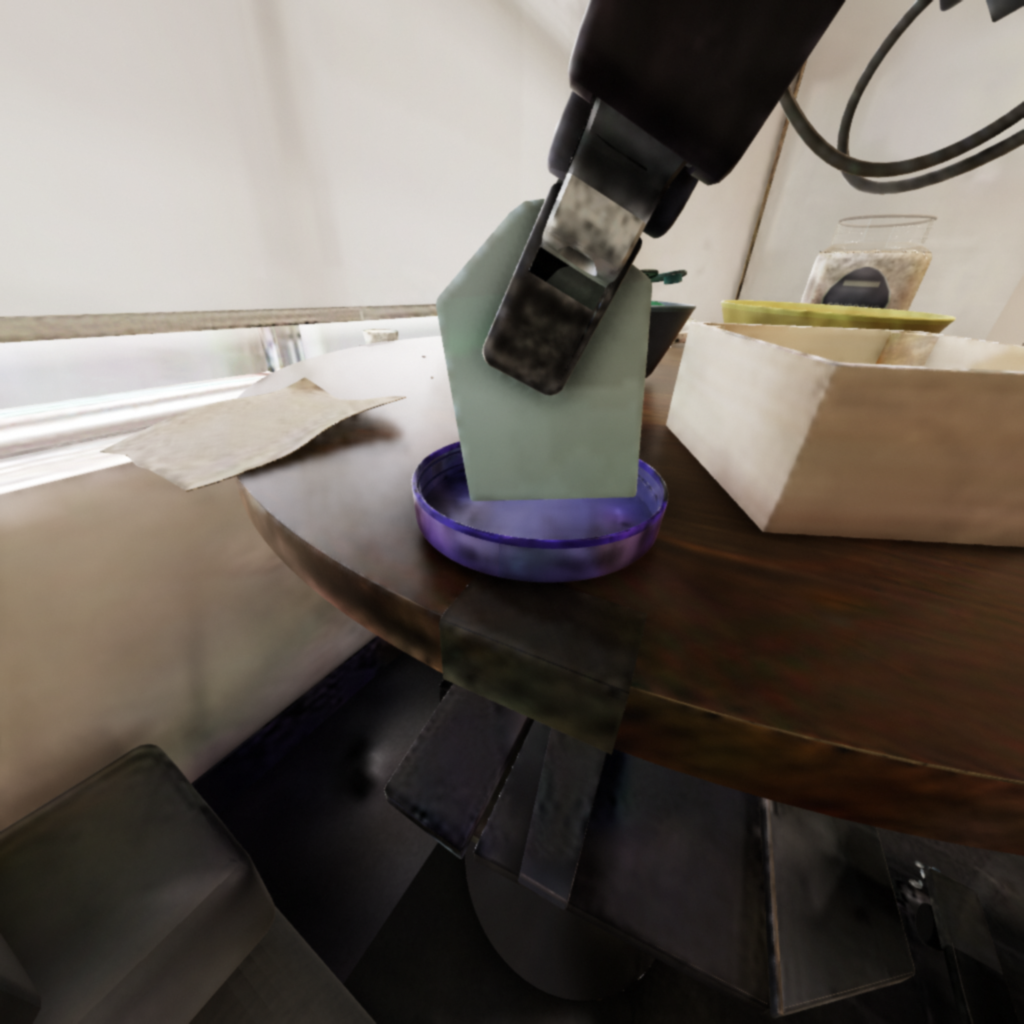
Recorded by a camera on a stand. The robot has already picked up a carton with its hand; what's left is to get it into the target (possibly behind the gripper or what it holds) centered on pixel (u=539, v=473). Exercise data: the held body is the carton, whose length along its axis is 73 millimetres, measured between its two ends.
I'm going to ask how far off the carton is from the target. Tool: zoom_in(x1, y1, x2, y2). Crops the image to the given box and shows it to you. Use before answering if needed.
zoom_in(290, 310, 770, 790)
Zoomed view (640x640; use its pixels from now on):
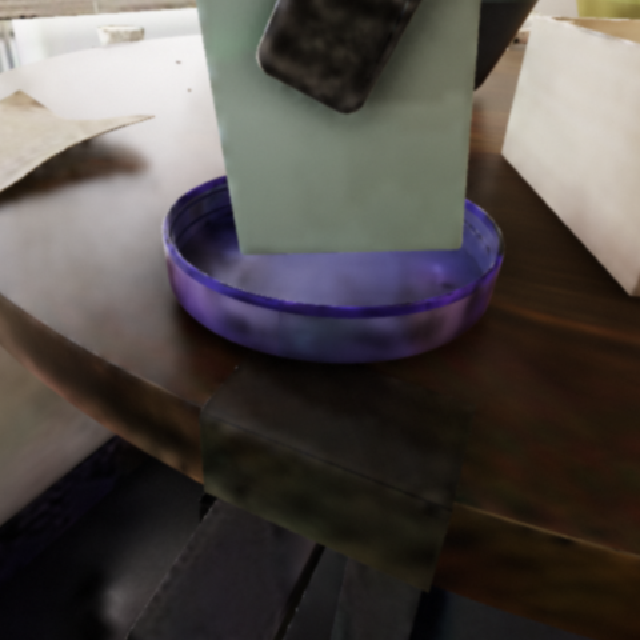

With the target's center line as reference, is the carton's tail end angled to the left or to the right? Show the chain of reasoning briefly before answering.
Leading end at [354, 208]
20 mm back along its center line: [351, 133]
If it were straight, that would be at [361, 133]
The difference has a component of 10.3 px to the left
At about 4.08 px/mm, that's 10.3 / 4.08 = 2.5 mm
Its tail end leans asin(2.5 / 20) = 7° that way, so its leading end points to the right
Answer: Left

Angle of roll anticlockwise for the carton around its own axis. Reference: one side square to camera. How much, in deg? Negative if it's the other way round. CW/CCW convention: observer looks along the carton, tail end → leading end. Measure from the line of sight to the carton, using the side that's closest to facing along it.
-4

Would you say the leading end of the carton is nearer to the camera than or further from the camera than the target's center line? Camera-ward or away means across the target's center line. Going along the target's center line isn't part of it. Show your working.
Leading end at [354, 208], target at [332, 218]
Gap along the axis ≈ 7.3 mm
Pushed straight in, it lands at [351, 233]
Its miss has a component of 13.5 px nearer to the camera
Scale that way ≈ 1.52 px/mm
Offset = 13.5 / 1.52 = 8.9 mm
Answer: Nearer
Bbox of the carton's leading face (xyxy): [240, 171, 463, 256]
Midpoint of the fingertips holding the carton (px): [308, 76]
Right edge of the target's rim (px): [497, 231]
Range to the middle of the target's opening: 15.5 cm
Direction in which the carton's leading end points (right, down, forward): [0.09, 0.86, 0.50]
